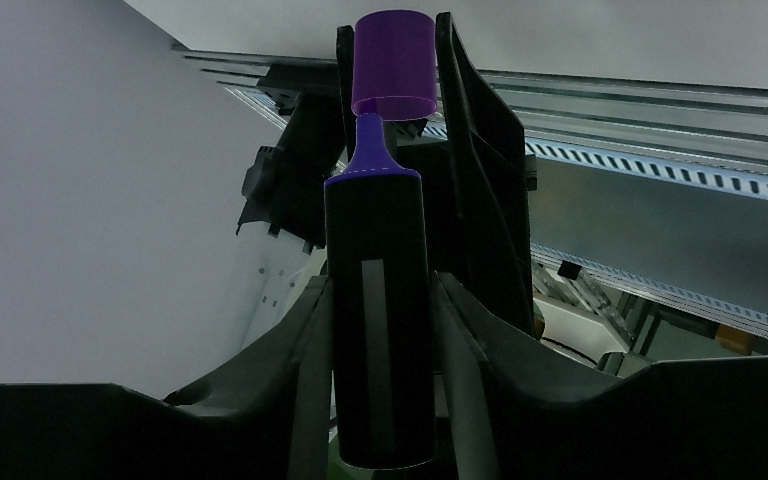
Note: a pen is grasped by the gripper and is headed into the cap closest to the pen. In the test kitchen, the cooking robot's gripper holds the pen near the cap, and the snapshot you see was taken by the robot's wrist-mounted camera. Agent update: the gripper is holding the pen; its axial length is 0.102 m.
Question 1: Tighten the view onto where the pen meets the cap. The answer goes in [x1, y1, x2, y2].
[240, 0, 490, 250]
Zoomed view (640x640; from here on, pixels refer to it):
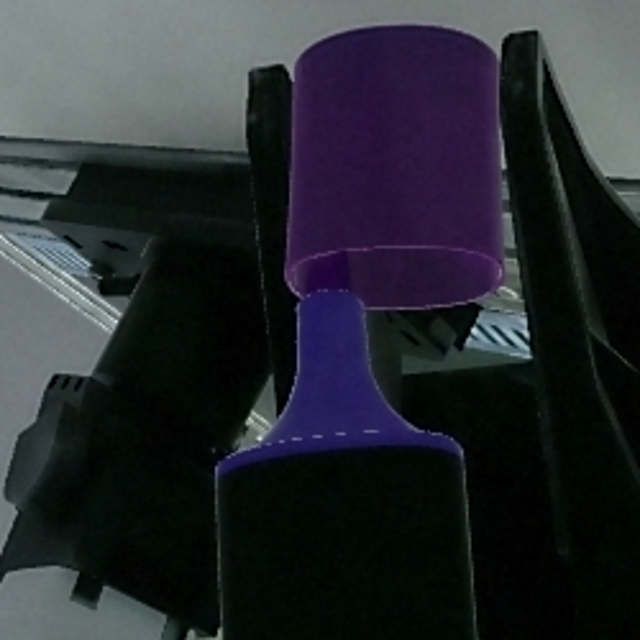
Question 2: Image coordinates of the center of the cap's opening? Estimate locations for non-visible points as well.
[395, 279]
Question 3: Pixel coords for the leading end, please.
[328, 253]
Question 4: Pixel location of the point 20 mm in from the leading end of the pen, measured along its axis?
[337, 413]
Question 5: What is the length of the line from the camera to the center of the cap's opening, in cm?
18.0 cm
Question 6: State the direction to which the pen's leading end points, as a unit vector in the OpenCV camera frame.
[-0.06, -0.96, 0.27]
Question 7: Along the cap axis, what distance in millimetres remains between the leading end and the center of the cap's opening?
2.2 mm
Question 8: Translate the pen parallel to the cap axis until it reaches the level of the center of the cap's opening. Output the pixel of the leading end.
[328, 236]
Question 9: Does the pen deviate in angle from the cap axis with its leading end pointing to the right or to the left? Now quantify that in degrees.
4 degrees left
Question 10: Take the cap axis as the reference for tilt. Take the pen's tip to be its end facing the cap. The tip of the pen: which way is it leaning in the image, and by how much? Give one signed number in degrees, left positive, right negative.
4°
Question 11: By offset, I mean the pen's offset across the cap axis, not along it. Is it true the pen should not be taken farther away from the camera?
No
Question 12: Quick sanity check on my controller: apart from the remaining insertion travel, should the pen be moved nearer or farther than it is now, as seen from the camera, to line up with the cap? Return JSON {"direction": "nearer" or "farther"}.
{"direction": "farther"}
